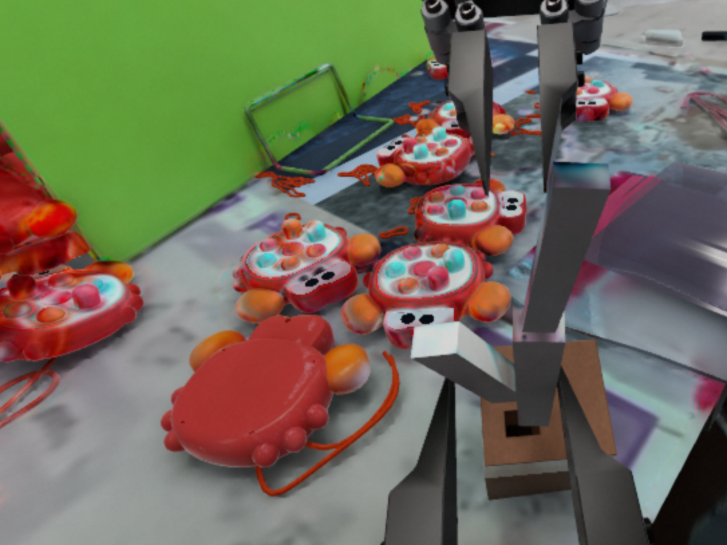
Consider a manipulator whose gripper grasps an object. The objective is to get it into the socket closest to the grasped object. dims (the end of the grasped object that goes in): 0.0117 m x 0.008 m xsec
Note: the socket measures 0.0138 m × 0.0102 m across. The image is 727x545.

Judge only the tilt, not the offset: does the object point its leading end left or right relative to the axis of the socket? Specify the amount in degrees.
right, 3.1°
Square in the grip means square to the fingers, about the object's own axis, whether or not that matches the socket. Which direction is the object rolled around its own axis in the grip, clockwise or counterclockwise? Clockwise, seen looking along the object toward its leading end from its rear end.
clockwise
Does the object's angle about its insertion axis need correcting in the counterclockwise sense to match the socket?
Yes.
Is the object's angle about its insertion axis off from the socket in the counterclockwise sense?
No.
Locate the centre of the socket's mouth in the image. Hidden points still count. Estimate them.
(522, 422)
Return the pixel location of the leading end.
(533, 414)
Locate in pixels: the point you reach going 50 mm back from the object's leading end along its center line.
(539, 378)
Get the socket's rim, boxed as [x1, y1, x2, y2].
[503, 408, 540, 437]
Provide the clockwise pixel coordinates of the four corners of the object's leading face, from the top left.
(518, 403), (548, 404), (548, 426), (518, 425)
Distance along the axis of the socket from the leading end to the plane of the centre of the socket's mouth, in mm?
Unclear when looking along the axis: probably 3 to 26 mm. A side view would help.
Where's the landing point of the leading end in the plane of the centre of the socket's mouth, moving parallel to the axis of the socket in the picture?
(529, 424)
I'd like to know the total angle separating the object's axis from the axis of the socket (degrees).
3.1°
